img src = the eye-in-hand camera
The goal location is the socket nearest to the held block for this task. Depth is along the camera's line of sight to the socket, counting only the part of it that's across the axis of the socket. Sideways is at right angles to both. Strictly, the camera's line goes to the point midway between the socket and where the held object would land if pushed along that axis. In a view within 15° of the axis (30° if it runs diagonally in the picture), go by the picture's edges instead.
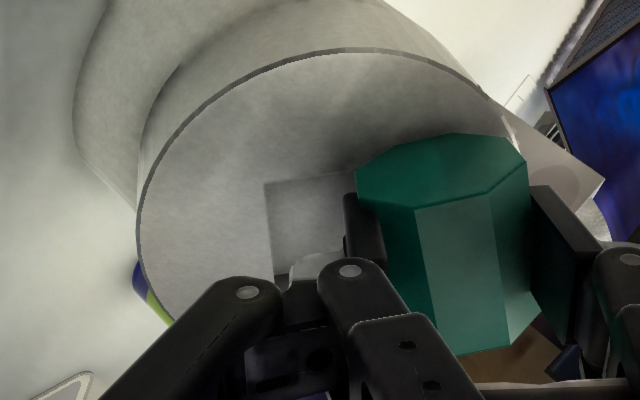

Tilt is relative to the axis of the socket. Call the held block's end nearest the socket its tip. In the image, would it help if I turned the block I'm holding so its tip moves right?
No
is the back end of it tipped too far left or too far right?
left
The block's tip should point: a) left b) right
a
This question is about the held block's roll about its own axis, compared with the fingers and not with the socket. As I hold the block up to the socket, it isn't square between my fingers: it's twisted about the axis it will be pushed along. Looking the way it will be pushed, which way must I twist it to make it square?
Clockwise
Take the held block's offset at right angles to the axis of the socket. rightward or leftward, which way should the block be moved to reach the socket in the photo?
leftward
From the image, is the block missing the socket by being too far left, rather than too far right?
No
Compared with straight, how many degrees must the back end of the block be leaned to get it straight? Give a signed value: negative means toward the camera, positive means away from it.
+13.3°
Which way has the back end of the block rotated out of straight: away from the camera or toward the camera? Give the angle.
Toward the camera, 13.3°
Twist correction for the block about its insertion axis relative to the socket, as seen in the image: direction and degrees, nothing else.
clockwise 9.4°
